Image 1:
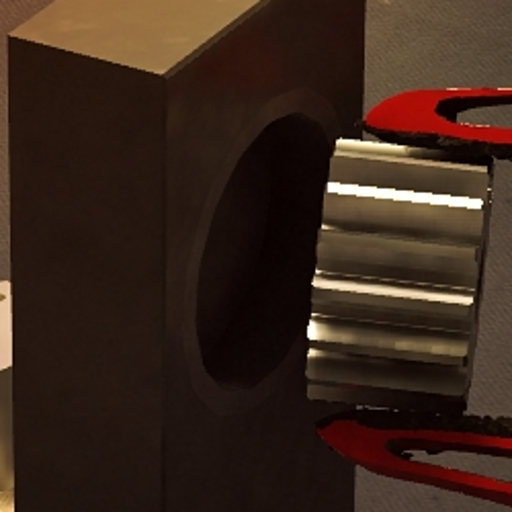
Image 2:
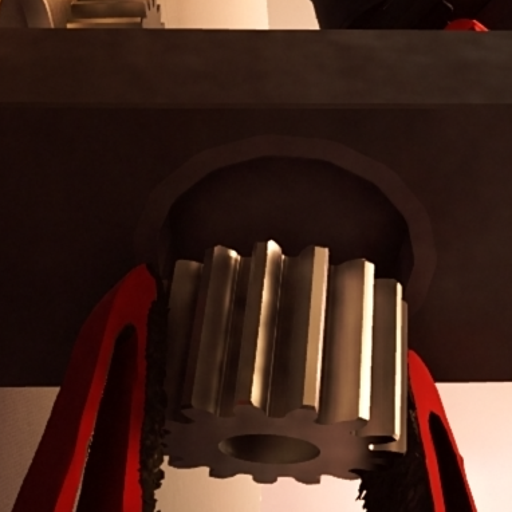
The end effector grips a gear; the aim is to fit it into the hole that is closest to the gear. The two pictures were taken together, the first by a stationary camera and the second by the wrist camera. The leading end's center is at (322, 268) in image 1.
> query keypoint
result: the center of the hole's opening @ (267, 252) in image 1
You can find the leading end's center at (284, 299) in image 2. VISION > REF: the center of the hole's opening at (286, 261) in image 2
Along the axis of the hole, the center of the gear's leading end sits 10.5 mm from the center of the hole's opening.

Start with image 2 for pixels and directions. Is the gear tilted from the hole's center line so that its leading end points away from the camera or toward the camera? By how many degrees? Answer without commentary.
22 deg toward
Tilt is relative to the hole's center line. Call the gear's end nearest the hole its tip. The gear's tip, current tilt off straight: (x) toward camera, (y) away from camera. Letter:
x
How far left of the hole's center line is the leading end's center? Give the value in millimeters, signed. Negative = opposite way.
-0.1
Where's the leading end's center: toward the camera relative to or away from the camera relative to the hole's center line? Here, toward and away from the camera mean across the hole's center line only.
Toward
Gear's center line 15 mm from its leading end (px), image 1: (415, 279)
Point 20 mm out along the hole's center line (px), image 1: (376, 282)
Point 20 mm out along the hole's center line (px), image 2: (280, 342)
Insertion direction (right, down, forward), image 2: [-0.03, -0.53, 0.85]
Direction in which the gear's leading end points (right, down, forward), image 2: [0.03, -0.81, 0.59]
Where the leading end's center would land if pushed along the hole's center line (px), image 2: (287, 259)
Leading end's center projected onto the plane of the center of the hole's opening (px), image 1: (265, 253)
